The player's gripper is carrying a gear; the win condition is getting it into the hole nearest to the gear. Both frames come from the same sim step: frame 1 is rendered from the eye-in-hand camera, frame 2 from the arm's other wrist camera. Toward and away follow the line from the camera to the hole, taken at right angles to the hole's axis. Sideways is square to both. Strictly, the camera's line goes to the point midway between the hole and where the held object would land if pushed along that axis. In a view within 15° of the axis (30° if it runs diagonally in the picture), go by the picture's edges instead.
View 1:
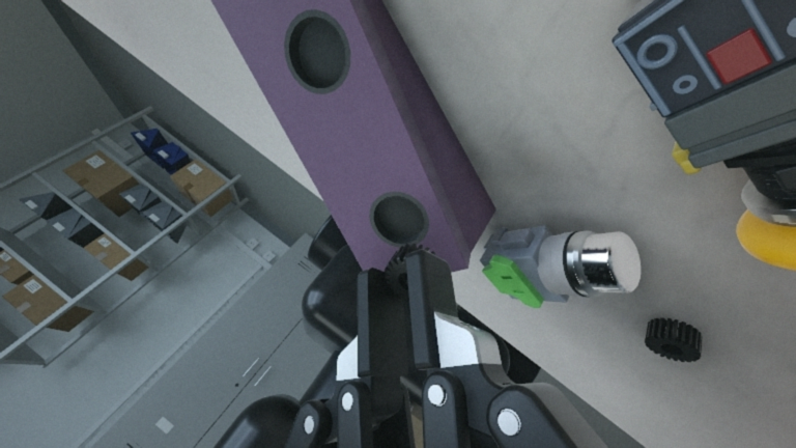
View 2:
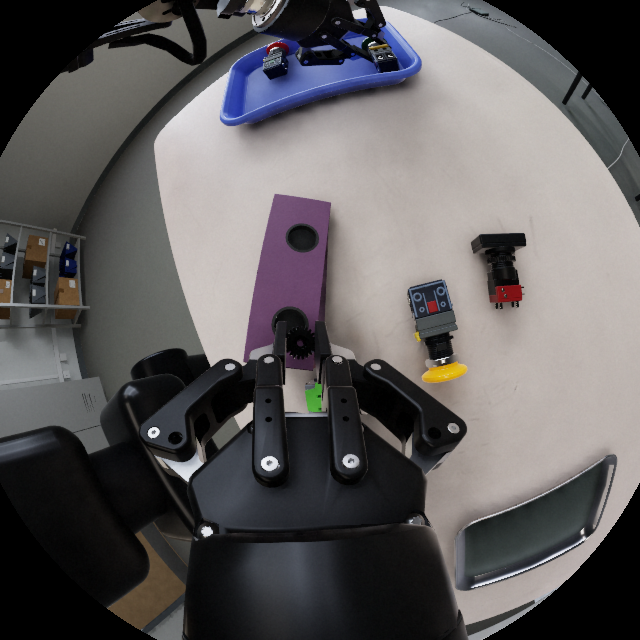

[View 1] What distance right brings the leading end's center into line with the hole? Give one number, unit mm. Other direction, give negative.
-16.8
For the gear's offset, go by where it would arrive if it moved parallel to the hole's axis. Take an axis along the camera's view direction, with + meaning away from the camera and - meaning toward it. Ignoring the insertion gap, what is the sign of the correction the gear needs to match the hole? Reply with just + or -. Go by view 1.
-
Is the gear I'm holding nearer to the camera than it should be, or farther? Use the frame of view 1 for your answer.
It's farther than it should be.
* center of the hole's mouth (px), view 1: x=398, y=220
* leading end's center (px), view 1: x=417, y=265
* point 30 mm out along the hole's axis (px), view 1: x=376, y=254
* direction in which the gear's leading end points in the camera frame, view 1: [0.34, -0.43, 0.84]
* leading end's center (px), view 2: x=299, y=344
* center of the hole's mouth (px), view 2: x=290, y=324
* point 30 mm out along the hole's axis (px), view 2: x=292, y=318
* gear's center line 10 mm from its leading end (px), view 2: x=300, y=342
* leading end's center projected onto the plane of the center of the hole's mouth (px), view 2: x=297, y=345
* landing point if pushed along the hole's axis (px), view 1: x=426, y=244
